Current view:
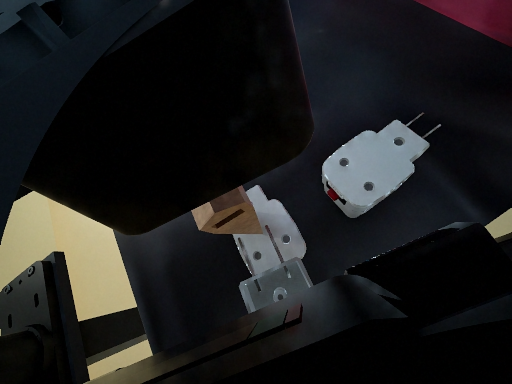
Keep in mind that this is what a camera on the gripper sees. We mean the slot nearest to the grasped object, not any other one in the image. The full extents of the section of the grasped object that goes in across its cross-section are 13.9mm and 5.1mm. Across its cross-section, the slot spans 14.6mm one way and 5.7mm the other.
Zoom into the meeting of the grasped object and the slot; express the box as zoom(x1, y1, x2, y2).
zoom(170, 160, 320, 310)
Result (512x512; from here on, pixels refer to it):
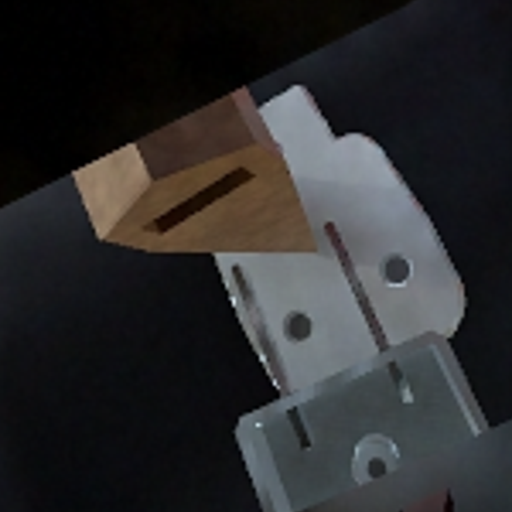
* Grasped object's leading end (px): (283, 246)
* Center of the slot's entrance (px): (199, 201)
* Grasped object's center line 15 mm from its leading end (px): (332, 361)
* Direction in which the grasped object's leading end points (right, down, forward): [-0.39, -0.86, 0.34]
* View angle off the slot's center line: 70°
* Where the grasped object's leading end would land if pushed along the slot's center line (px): (254, 189)
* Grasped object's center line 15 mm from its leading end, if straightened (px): (340, 357)
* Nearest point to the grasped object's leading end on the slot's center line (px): (227, 262)

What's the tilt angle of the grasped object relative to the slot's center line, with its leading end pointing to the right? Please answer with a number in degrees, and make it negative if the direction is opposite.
+4

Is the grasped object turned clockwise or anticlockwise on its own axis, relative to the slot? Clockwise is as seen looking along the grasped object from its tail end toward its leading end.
Clockwise

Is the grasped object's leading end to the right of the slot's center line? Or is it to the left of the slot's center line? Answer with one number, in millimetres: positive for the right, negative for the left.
+6.9

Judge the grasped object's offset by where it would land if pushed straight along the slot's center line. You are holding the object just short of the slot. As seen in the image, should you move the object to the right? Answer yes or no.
No

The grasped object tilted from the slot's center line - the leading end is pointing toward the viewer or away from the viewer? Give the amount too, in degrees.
4° toward

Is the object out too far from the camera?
Yes

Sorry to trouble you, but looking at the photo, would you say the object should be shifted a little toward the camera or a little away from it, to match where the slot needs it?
toward
